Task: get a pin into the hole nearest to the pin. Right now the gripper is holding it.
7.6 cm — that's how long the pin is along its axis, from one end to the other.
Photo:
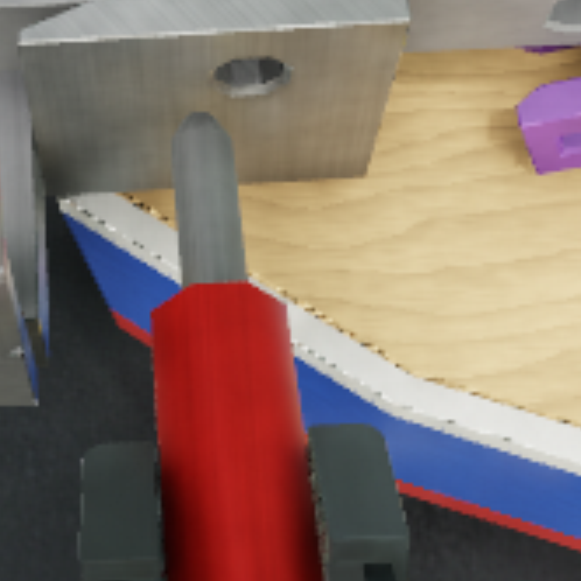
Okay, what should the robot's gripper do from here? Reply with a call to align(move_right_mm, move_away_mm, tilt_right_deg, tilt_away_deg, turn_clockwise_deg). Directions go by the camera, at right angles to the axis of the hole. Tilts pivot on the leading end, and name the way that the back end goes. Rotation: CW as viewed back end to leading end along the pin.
align(7.4, -2.6, -1, 19, 0)
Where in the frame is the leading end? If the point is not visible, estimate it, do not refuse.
[198, 121]
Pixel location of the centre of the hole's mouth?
[250, 76]
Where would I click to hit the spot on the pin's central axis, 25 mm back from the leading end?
[213, 267]
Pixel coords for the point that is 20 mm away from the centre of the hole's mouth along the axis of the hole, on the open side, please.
[263, 216]
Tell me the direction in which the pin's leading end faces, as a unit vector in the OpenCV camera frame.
[-0.04, -0.69, 0.73]
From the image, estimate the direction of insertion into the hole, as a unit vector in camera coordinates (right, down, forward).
[-0.05, -0.89, 0.46]
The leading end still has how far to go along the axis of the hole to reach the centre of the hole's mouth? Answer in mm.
4.8 mm
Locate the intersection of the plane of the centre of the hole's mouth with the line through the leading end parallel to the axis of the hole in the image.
[196, 89]
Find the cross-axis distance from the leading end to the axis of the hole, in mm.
7.8
